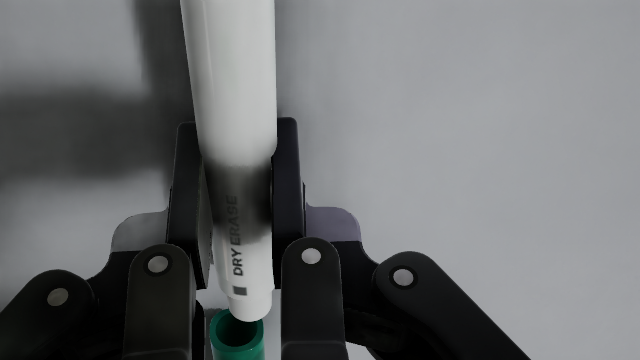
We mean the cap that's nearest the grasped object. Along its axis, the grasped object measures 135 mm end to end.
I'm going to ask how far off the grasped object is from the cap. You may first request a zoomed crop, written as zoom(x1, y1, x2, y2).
zoom(130, 130, 360, 360)
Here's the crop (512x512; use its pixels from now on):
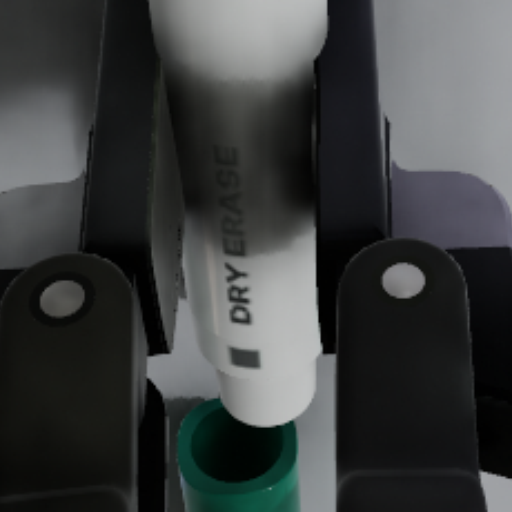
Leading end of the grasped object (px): (267, 389)
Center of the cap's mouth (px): (237, 442)
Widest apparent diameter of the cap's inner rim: 95 px
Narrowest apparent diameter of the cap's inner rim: 78 px
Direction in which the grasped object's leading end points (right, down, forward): [-0.03, 0.73, 0.68]
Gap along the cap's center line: 23.4 mm
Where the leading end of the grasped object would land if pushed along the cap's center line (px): (274, 484)
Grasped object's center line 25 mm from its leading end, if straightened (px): (258, 270)
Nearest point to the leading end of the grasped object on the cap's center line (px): (227, 347)
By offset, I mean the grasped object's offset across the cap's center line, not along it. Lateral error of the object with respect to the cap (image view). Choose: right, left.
Right
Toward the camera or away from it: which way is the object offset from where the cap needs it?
Toward
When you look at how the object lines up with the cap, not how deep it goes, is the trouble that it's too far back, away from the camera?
No
